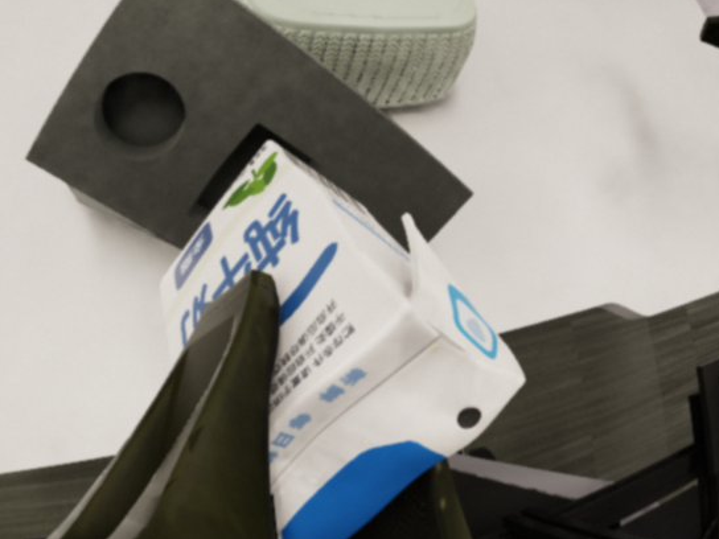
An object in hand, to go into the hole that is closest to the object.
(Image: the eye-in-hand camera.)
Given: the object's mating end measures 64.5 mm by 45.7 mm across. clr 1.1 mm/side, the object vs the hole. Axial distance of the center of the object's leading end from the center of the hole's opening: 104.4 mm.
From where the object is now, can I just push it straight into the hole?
No. Tilt the object's back end 5 deg to the left and 3 deg further from the camera, pivoting on its leading end. Move the object 2.3 mm to the right and 25.8 mm further from the camera. Then slide it straight in.
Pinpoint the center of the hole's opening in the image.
x=254, y=191
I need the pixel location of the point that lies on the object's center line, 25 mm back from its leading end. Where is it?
x=272, y=271
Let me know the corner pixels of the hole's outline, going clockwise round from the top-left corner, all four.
x=256, y=119, x=325, y=168, x=253, y=255, x=184, y=214
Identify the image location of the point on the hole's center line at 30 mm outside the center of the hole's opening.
x=259, y=214
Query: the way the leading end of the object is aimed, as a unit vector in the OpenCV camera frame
[-0.22, -0.50, 0.84]
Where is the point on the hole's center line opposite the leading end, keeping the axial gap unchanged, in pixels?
x=278, y=296
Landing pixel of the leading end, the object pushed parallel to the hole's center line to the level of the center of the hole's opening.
x=241, y=148
